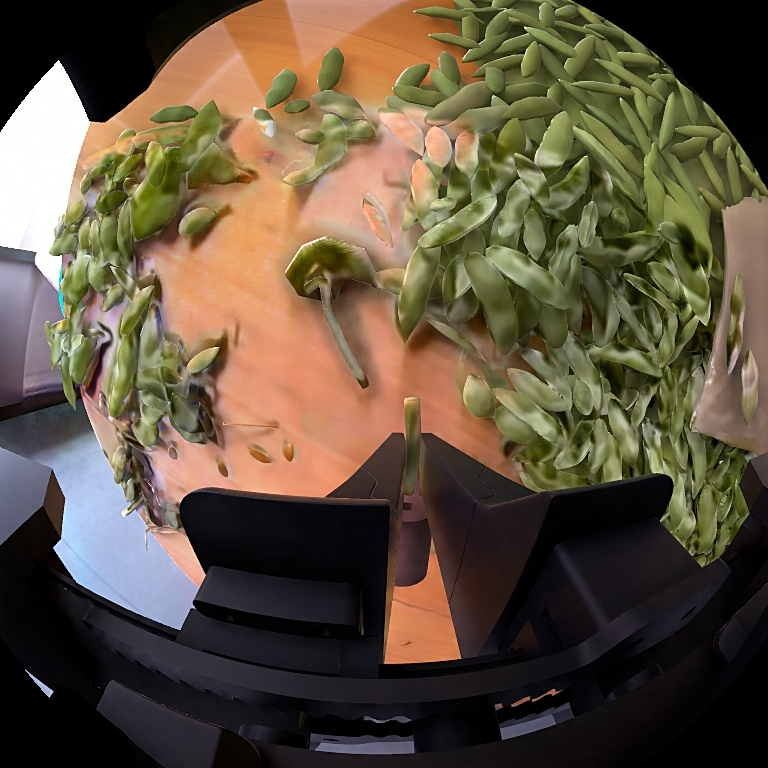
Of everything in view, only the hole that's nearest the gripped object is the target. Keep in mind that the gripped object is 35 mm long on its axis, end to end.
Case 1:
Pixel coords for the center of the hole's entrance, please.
[406, 506]

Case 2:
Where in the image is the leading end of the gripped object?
[408, 492]

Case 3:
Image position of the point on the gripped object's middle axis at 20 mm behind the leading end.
[410, 440]

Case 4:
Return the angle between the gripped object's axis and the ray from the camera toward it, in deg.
61

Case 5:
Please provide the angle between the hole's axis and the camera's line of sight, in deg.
60

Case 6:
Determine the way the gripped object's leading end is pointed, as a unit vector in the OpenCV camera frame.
[-0.02, 0.99, 0.16]

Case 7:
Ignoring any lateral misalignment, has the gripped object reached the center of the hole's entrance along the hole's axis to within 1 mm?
No

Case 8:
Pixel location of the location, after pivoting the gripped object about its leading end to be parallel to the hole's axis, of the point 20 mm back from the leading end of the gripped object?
[411, 440]

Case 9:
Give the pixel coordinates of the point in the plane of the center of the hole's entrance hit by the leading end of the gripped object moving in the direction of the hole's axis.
[406, 512]

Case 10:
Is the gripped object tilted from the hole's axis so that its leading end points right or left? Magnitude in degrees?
1° right

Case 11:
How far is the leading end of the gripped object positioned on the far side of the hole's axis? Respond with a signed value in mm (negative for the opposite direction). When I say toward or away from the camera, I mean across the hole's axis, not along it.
-5

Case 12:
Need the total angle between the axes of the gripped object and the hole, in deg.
1

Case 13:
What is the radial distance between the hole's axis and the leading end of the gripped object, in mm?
5
